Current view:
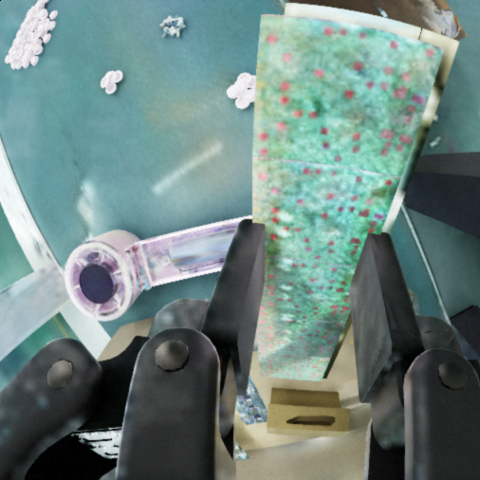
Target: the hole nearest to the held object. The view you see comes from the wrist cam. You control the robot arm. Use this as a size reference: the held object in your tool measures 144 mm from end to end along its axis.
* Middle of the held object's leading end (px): (293, 375)
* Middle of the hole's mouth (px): (311, 420)
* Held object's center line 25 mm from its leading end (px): (297, 354)

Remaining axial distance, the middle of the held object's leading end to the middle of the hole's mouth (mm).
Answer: Unclear from nearly end-on: about 67 to 92 mm. A side view would settle it.
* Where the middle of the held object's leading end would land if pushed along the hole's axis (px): (287, 413)

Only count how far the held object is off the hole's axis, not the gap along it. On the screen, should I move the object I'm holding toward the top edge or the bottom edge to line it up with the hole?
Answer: bottom

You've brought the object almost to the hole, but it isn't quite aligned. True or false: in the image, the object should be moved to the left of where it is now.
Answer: False

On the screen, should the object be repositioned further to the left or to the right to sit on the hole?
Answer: It should be repositioned further to the right.

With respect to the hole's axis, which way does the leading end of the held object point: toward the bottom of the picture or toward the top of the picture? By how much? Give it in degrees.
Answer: 1 deg down
